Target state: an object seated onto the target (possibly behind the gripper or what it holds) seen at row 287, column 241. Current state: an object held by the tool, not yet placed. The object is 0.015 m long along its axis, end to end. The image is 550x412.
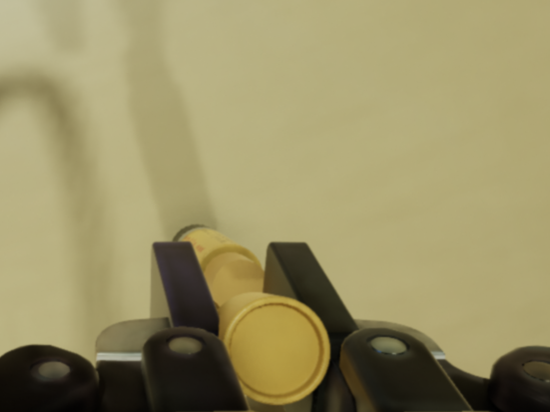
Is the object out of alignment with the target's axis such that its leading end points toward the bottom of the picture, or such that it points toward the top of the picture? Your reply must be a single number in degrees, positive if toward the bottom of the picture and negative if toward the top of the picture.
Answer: 7
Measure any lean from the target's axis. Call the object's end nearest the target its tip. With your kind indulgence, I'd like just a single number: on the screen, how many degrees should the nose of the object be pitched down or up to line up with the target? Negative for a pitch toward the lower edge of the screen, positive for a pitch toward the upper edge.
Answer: +7°
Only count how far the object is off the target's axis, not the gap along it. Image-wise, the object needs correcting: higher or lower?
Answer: Higher
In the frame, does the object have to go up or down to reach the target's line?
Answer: It has to go up in the frame.
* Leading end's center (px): x=254, y=340
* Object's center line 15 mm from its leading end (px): x=276, y=350
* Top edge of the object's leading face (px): x=254, y=292
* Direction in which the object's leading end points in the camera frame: [-0.01, 0.05, 1.00]
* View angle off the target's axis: 14°
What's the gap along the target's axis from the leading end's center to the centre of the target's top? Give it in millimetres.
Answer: Hard to tell when looking along the axis: roughly 34 to 54 mm. A side view would settle it.
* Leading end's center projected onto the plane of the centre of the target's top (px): x=212, y=296
